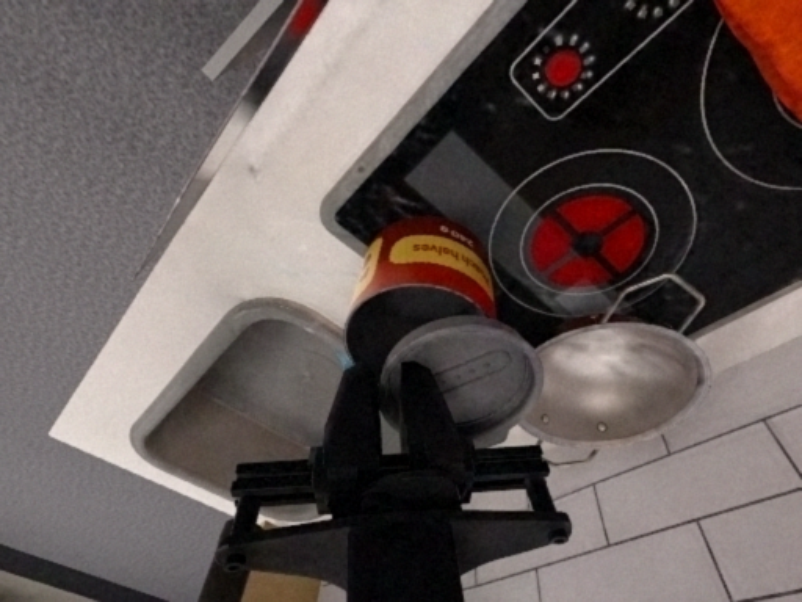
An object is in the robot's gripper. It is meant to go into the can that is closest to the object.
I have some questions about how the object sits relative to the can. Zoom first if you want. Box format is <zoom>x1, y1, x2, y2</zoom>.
<zoom>290, 30, 730, 470</zoom>
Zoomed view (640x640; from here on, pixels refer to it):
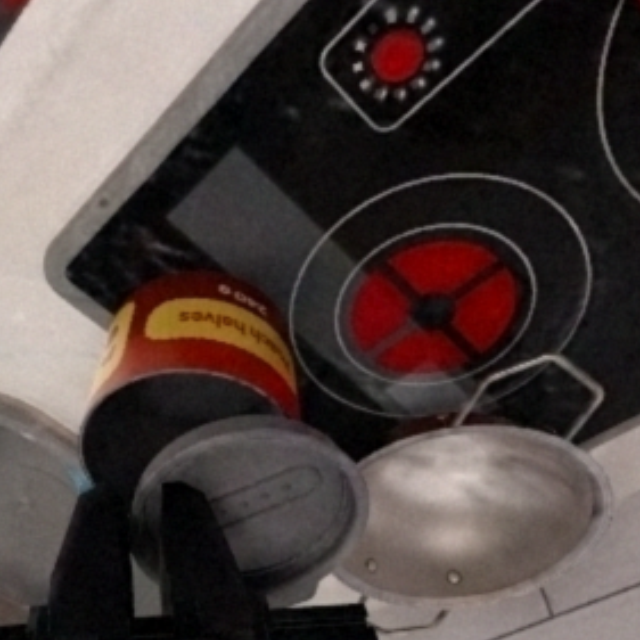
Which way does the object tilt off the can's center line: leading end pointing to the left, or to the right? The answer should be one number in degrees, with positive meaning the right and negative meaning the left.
-9.8
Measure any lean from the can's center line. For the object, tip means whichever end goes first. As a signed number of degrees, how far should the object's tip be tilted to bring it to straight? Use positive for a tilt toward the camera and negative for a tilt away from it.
+4.7°
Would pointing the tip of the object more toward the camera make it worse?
No
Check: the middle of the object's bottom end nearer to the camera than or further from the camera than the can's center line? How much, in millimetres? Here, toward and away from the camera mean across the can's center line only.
Further, 6 mm
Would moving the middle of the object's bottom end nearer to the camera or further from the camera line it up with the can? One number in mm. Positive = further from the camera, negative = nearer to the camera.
-6
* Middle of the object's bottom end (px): (242, 501)
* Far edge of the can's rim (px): (188, 529)
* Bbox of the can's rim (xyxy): [81, 372, 299, 529]
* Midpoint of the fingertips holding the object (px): (142, 511)
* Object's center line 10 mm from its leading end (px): (248, 527)
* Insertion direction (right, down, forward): [0.09, -0.63, 0.77]
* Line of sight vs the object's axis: 44.9 degrees
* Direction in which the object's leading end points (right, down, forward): [-0.08, -0.56, 0.82]
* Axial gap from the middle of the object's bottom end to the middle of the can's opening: 9 mm
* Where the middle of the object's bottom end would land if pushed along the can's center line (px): (242, 477)
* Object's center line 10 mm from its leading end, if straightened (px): (242, 529)
